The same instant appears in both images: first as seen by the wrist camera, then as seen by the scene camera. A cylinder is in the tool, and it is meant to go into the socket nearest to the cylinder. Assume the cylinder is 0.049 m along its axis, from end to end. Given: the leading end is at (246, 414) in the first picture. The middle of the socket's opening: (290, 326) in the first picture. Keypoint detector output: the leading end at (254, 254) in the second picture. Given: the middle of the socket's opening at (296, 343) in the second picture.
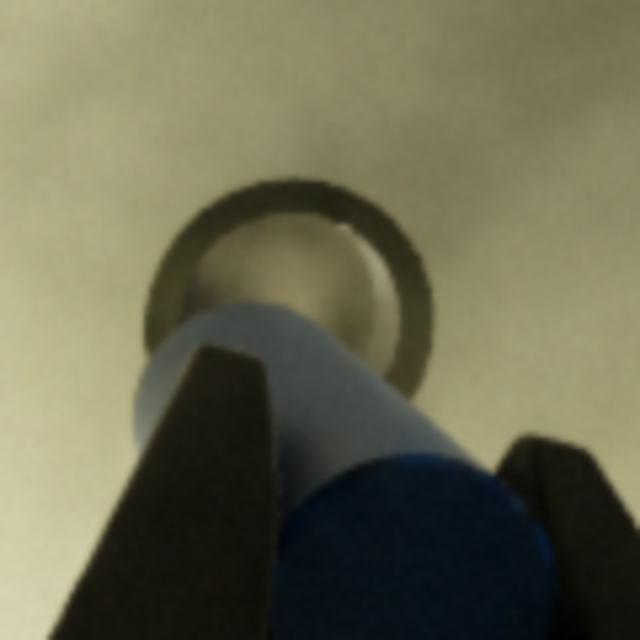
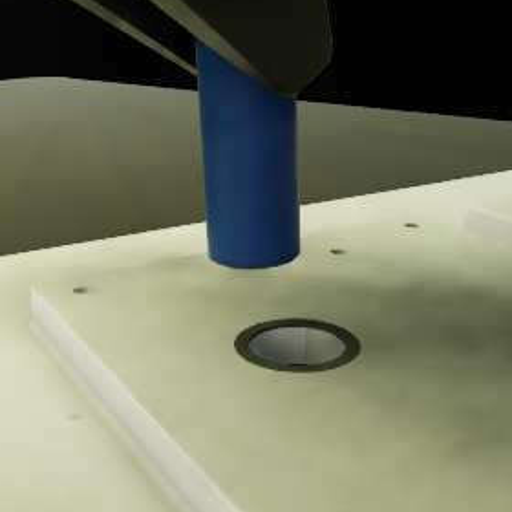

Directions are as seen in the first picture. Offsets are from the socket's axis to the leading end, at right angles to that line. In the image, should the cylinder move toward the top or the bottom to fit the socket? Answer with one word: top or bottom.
top
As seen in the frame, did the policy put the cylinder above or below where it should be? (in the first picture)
Below
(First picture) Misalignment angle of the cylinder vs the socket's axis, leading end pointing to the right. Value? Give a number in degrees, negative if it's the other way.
1
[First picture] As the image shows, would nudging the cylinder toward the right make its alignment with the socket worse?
No
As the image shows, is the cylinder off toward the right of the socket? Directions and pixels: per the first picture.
No
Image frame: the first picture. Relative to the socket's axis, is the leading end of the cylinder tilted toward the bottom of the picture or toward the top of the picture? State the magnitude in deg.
2 deg up
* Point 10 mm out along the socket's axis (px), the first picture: (319, 346)
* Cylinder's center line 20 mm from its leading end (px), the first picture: (302, 480)
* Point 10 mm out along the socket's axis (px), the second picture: (297, 290)
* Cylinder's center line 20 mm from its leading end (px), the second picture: (249, 141)
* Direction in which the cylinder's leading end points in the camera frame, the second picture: [0.05, 0.96, 0.27]
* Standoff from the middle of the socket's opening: 16.2 mm
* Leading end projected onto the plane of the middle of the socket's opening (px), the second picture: (254, 340)
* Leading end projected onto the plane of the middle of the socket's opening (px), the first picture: (204, 377)
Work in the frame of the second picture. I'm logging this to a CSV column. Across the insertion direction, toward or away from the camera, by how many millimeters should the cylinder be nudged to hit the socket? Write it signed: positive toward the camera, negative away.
1.1
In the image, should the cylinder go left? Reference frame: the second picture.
No
